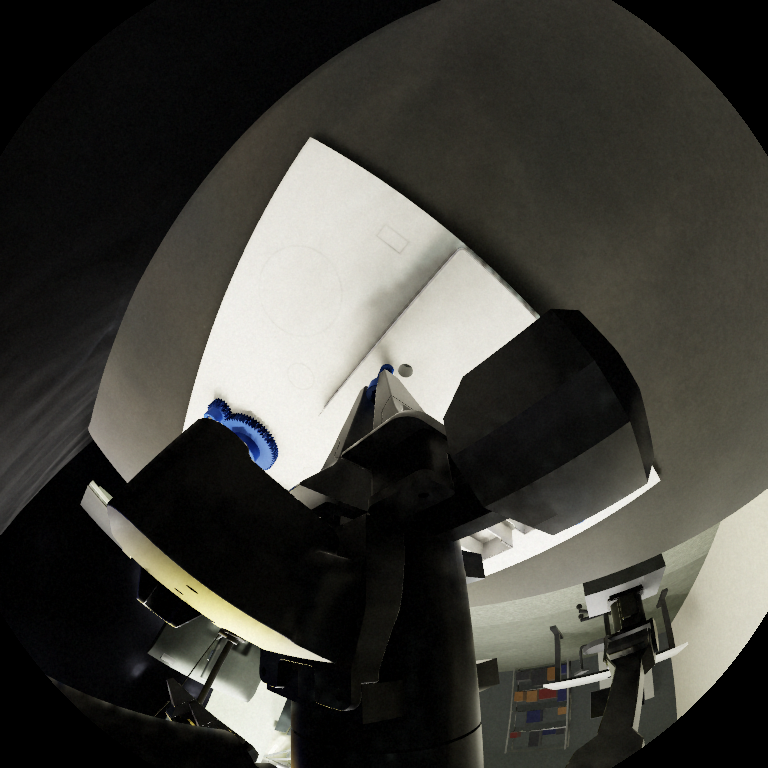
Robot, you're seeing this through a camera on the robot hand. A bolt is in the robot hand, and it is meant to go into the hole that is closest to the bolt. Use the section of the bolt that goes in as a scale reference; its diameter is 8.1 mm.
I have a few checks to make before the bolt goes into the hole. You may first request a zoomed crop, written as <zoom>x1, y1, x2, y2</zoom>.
<zoom>330, 310, 430, 410</zoom>
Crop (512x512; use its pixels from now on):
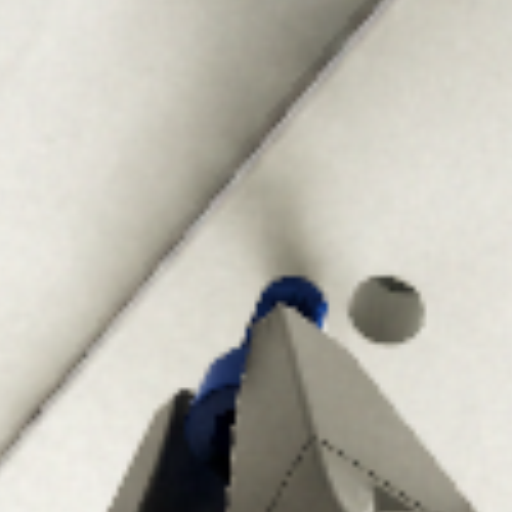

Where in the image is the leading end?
[293, 305]

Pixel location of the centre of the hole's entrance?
[385, 310]

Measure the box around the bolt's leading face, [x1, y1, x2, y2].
[259, 274, 327, 335]

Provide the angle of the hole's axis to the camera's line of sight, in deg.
28 deg

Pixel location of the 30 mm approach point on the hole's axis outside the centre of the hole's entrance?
[338, 443]

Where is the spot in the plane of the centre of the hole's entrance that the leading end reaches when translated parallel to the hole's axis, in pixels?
[297, 297]

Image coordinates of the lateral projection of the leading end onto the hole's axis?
[383, 318]
